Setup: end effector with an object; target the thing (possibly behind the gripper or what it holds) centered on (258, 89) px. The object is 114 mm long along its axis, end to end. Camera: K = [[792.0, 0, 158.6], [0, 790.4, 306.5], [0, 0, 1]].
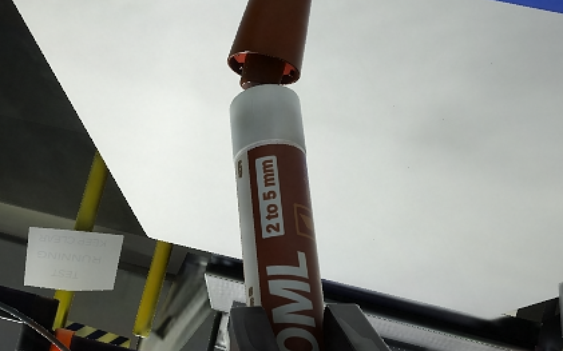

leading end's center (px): [264, 105]
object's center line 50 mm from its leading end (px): [283, 287]
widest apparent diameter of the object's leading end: 72 px
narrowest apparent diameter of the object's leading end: 42 px
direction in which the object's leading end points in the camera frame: [-0.04, -0.93, 0.37]
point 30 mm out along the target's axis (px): [229, 202]
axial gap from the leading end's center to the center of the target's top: 3.9 mm
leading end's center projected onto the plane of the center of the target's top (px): [268, 91]
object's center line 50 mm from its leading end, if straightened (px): [215, 296]
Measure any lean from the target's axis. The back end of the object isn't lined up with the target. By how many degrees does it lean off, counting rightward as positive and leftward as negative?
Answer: +17°
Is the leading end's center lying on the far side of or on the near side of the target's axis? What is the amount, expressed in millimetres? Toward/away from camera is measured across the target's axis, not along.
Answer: near side, 0.5 mm
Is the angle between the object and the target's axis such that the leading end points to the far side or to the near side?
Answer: far side
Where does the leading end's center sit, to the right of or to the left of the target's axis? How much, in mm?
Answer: right, 2.5 mm
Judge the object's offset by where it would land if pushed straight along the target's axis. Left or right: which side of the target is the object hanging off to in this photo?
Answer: right
